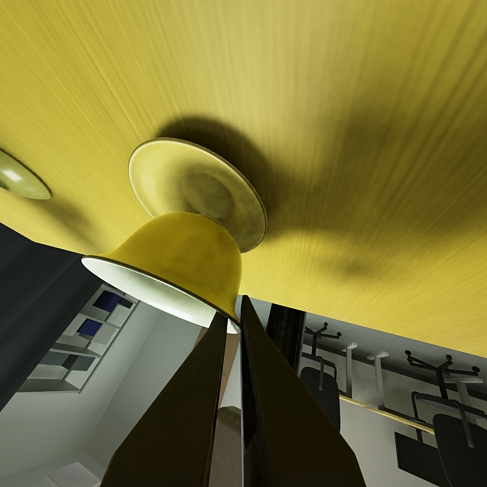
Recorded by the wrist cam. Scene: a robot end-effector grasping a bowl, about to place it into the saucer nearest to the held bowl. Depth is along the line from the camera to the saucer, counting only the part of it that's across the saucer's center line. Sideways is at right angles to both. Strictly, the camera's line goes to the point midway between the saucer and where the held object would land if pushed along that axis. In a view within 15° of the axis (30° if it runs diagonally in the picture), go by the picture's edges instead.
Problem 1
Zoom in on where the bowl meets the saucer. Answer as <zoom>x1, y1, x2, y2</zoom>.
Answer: <zoom>100, 80, 390, 370</zoom>
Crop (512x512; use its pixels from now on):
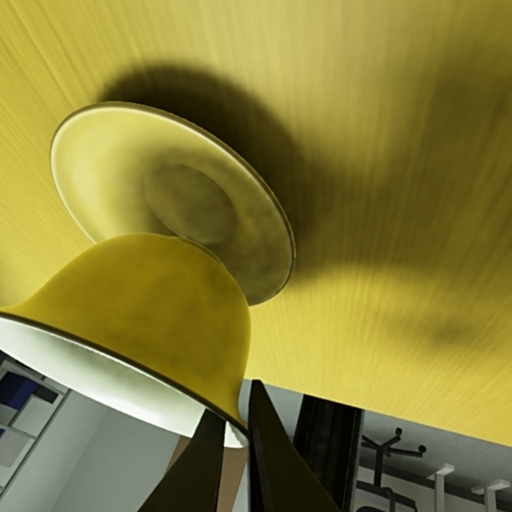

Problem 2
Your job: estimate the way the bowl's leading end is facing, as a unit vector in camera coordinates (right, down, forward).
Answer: [0.31, -0.79, 0.53]

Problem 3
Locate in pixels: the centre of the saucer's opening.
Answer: [172, 236]

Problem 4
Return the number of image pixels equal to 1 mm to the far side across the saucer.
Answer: 1.5

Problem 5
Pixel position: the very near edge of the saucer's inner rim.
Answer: [216, 149]

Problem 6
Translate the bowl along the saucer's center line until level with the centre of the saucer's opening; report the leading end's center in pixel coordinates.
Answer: [191, 263]

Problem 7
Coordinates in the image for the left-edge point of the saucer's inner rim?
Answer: [54, 164]

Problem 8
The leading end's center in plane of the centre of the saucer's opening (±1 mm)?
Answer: Yes

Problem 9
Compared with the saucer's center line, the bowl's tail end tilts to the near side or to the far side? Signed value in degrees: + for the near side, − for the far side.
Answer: -1

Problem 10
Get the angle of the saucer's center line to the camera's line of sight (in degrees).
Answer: 55 deg

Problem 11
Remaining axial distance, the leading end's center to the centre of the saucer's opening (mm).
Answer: 0.8 mm

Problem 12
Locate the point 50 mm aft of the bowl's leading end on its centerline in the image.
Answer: [128, 377]

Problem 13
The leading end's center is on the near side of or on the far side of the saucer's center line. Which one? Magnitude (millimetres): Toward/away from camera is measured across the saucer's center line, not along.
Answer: Far side, 9.9 mm

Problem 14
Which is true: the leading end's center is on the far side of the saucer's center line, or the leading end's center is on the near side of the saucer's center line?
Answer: Far side

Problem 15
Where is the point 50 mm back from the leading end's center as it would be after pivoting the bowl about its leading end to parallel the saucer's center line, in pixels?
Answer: [128, 376]

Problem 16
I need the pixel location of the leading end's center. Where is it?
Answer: [191, 265]
